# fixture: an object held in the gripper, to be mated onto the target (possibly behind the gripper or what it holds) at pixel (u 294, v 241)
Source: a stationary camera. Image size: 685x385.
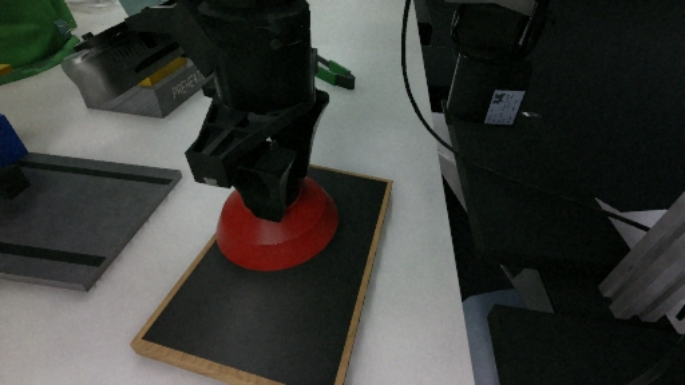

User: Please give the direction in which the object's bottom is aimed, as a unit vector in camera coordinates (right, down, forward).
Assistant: [0.04, 0.73, 0.68]
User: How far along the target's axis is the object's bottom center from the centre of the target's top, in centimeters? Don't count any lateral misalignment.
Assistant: 1.31 cm
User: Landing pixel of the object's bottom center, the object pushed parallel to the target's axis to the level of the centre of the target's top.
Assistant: (279,230)
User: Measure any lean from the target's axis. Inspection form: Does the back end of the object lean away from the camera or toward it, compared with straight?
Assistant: The back end leans 1.8° toward the camera.
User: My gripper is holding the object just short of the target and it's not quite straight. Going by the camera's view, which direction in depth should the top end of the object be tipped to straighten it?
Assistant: Away from the camera
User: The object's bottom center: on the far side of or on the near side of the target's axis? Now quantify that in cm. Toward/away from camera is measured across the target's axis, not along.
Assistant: Far side, 1.55 cm
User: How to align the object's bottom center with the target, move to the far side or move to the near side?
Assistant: Near side
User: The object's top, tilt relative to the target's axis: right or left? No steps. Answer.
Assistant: Left
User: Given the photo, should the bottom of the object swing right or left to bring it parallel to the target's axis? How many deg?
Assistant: Left, 5.9°
